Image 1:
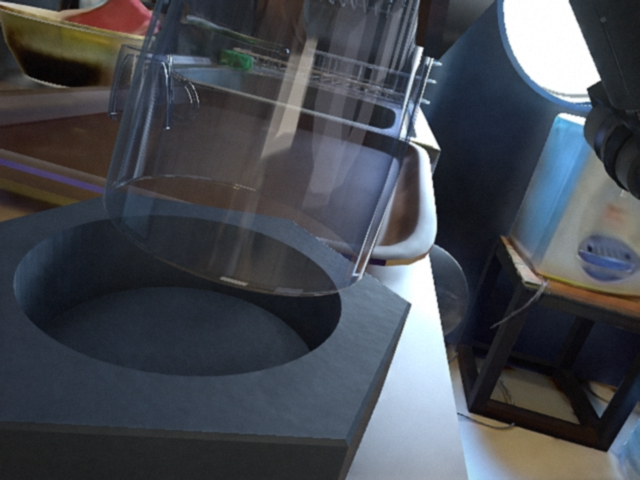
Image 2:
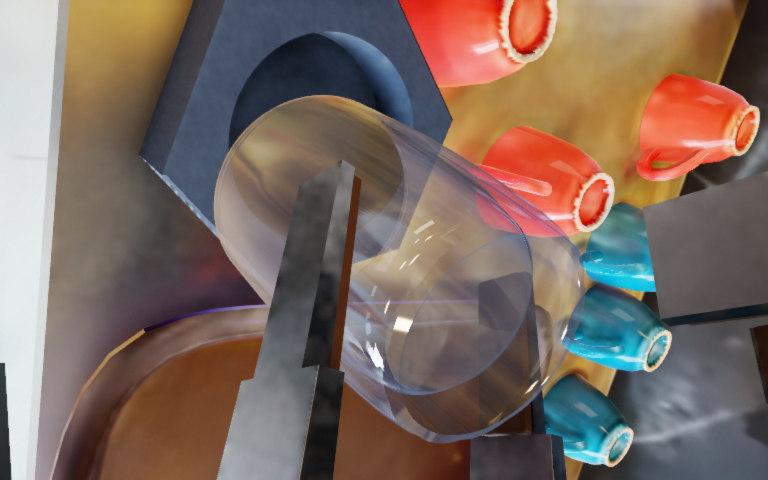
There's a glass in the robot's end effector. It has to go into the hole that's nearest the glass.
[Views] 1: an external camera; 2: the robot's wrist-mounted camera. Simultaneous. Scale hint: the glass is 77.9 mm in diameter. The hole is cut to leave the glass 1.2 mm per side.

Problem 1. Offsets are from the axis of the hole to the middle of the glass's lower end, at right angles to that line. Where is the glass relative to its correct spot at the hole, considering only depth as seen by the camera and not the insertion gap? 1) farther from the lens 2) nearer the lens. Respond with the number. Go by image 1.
1
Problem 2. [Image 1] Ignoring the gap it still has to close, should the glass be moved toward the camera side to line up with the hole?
Yes
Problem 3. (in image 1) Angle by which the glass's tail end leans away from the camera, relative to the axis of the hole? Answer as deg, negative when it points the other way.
1
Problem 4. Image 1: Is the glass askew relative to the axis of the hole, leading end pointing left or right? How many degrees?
6° left
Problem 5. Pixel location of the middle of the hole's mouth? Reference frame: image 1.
(194, 274)
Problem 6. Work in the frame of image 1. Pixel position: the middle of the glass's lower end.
(242, 227)
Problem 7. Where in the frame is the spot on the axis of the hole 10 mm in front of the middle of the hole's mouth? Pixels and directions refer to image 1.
(199, 240)
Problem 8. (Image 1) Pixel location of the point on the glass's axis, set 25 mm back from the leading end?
(266, 148)
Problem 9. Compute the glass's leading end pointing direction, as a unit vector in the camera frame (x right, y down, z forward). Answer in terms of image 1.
[-0.33, 0.89, 0.33]
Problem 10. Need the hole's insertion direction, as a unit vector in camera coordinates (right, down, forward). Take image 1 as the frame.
[-0.22, 0.90, 0.37]
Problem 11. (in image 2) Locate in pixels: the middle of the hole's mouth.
(330, 143)
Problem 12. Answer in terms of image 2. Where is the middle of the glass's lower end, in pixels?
(318, 200)
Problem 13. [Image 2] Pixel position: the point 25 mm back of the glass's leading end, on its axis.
(346, 222)
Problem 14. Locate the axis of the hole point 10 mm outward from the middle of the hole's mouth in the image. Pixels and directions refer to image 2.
(344, 148)
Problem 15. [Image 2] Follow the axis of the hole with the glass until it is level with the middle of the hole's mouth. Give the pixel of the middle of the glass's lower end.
(308, 194)
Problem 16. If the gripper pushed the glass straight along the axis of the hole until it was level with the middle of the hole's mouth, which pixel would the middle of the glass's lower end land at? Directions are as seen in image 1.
(238, 251)
